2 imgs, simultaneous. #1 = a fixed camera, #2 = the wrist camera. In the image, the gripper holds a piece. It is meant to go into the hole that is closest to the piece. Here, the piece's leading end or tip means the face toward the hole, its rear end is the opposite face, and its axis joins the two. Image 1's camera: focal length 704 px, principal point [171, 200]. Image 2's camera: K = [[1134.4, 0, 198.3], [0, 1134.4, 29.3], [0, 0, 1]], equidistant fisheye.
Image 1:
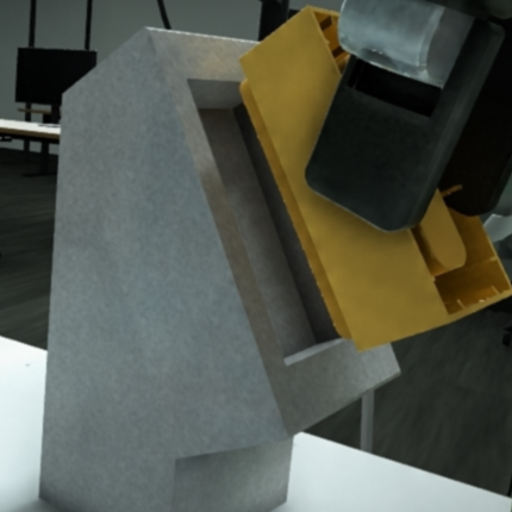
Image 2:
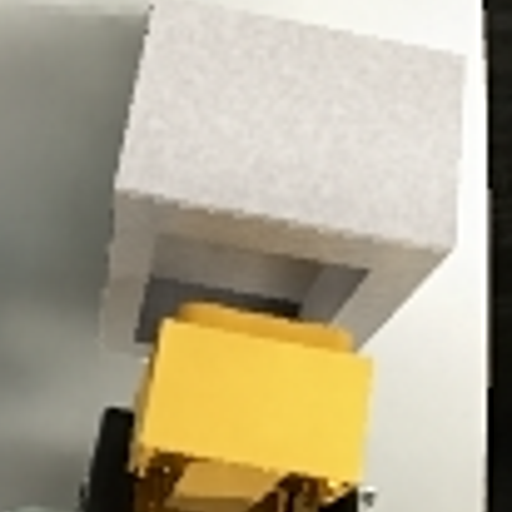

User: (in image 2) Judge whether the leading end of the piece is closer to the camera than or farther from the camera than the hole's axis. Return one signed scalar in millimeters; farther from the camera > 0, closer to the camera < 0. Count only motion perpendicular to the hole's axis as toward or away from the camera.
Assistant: 2.2

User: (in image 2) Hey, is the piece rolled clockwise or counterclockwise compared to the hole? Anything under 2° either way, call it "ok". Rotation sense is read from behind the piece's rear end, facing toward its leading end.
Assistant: ok

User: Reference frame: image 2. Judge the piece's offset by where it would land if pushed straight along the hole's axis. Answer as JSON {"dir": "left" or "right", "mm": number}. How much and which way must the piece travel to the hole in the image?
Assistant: {"dir": "left", "mm": 1.8}

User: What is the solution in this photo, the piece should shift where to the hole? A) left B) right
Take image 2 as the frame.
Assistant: A

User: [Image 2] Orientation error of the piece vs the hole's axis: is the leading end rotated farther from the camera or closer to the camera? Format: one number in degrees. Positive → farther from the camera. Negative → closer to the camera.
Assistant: 3

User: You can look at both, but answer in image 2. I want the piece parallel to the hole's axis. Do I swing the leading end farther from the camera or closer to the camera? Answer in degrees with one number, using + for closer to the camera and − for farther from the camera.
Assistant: 3
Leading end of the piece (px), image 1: [320, 201]
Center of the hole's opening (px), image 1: [278, 209]
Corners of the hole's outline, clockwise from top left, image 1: [186, 78], [272, 83], [365, 331], [286, 366]
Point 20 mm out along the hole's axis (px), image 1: [352, 176]
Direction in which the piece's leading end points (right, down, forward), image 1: [-0.63, 0.40, 0.66]
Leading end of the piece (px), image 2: [237, 368]
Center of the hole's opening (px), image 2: [235, 311]
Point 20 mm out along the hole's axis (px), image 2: [218, 422]
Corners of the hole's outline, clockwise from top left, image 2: [157, 231], [372, 269], [292, 369], [133, 341]
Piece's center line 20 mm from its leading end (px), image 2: [219, 480]
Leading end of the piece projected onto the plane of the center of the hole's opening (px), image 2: [245, 316]
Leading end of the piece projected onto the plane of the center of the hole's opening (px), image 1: [286, 216]

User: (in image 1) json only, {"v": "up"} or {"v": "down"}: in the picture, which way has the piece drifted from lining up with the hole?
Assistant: {"v": "down"}

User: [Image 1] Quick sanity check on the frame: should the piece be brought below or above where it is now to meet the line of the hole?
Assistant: Above

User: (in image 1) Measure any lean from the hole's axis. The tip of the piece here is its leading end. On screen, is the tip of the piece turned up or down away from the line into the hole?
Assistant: down

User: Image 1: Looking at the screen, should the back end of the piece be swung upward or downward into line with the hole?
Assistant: downward
